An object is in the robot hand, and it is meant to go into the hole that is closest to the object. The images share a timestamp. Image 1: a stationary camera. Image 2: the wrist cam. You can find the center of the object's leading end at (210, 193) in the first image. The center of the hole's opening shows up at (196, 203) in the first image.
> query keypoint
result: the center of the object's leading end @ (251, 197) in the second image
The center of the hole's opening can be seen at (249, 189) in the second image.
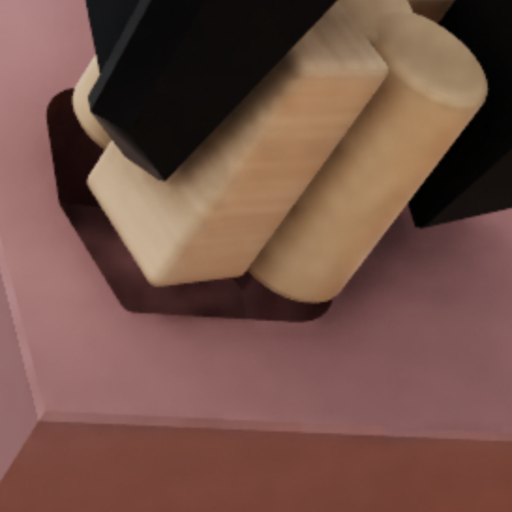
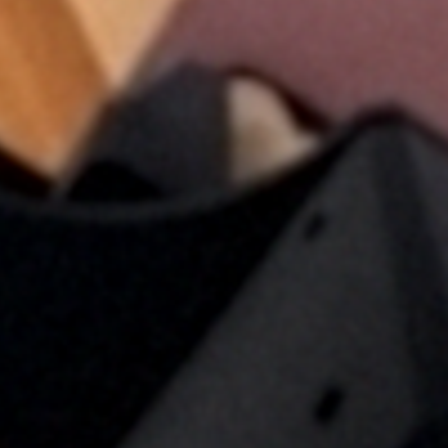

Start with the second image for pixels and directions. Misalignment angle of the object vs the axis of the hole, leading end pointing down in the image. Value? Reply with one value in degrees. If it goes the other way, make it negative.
-1

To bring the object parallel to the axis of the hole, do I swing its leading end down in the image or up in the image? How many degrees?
down, 1 degree

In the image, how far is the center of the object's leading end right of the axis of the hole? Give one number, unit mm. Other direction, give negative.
0
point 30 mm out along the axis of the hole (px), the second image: (257, 252)

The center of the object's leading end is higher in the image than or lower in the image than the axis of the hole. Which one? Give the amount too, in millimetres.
lower, 1 mm
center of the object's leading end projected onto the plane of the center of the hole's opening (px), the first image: (202, 207)
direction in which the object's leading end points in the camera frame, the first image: [-0.52, 0.74, 0.43]

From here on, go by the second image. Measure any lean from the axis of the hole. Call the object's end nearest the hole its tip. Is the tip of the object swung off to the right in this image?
No.
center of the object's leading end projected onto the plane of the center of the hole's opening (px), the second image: (250, 194)
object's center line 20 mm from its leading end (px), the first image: (318, 38)
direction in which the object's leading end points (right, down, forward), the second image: [-0.03, -0.12, 0.99]
